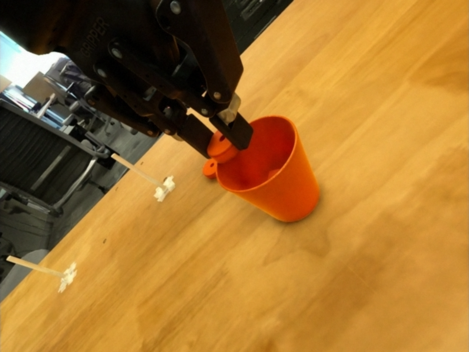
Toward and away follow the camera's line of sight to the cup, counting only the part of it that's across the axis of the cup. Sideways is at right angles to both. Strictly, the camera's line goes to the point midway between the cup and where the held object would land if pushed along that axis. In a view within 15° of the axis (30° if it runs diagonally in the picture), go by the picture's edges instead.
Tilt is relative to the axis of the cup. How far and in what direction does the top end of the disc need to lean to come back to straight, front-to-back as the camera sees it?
4° toward the camera
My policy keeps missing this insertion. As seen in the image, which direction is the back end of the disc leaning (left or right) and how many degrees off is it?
Left, 4 degrees
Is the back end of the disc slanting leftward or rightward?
It slants leftward.
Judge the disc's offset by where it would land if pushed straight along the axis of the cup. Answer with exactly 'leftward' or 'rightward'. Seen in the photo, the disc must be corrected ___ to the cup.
rightward
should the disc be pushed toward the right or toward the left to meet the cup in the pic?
toward the right
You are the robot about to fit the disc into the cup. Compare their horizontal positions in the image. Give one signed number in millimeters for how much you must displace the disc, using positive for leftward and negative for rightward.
-10 mm
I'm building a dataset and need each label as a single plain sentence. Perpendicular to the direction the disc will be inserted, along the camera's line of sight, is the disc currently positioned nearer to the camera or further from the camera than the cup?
It is positioned further from the camera.
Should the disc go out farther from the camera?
No
